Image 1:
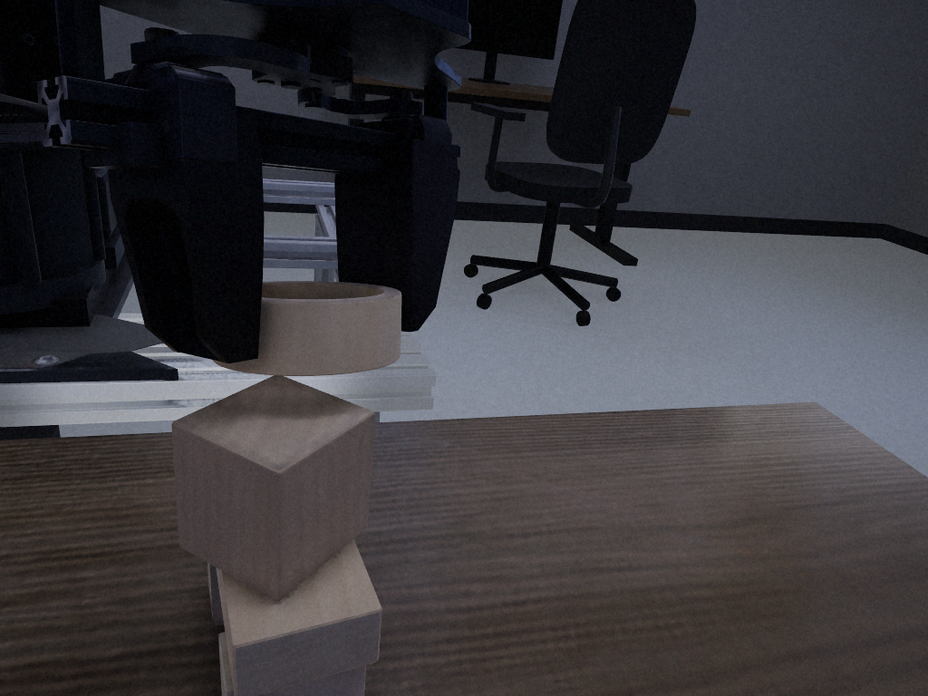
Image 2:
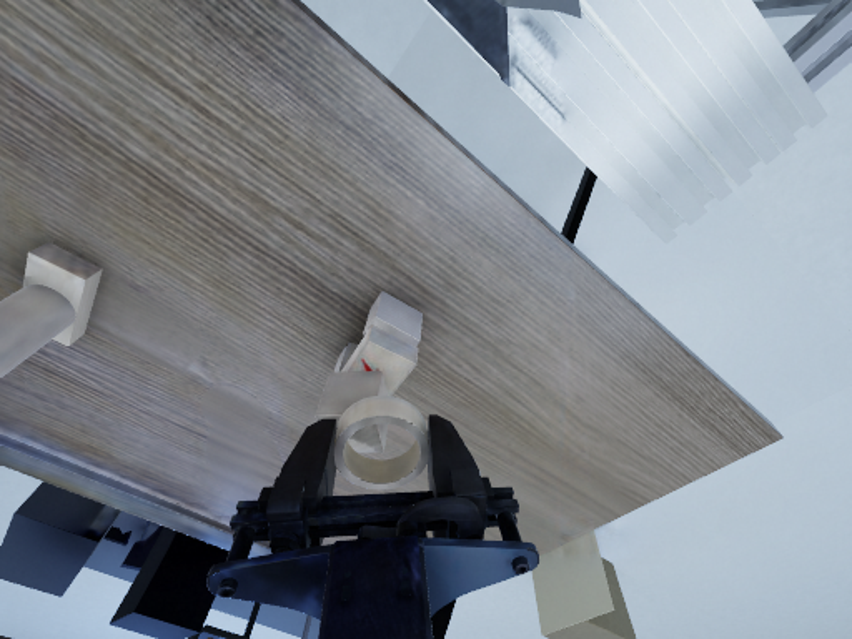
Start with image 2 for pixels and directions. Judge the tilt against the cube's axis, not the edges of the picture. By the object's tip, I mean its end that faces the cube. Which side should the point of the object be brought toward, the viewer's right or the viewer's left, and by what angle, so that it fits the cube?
The viewer's right, 5°

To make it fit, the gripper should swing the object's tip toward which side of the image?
Right

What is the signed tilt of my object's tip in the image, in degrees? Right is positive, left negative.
-5°

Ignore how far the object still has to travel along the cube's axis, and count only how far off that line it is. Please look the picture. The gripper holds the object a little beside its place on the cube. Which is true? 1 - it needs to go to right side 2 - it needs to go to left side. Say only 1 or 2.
2

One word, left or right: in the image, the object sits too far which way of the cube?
right

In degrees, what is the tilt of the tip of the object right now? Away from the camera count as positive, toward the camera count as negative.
+12°

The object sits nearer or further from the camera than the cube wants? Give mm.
Nearer, 12.7 mm.

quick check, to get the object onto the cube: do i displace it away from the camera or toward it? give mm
away from the camera, 12.7 mm
